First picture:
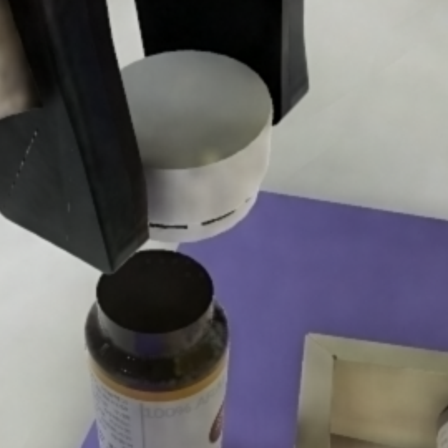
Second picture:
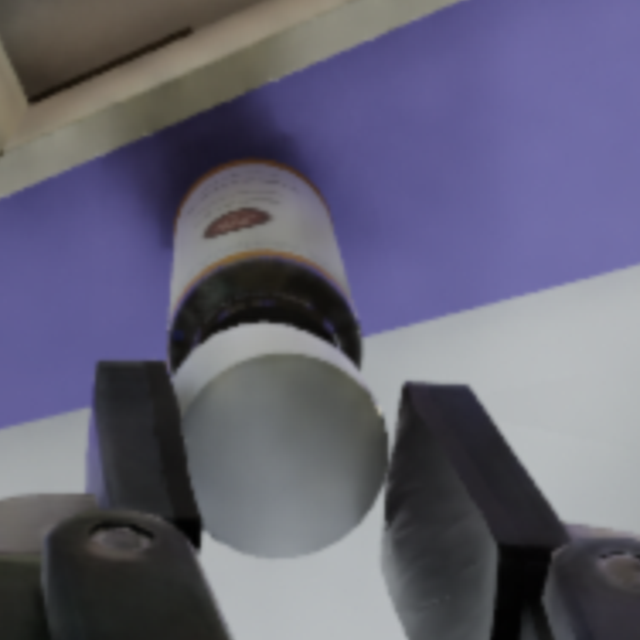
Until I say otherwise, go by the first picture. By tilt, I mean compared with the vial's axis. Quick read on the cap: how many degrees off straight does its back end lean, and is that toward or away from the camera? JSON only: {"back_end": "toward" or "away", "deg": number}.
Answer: {"back_end": "toward", "deg": 8}
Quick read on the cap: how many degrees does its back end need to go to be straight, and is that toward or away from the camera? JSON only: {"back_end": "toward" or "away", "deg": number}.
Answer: {"back_end": "away", "deg": 8}
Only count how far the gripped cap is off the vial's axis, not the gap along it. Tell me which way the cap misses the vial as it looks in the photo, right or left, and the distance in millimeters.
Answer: Right, 4 millimeters
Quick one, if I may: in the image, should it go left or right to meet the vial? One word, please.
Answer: left
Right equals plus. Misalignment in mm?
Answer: 4 mm
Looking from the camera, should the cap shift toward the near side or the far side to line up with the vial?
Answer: Far side
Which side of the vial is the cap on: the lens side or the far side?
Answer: the lens side
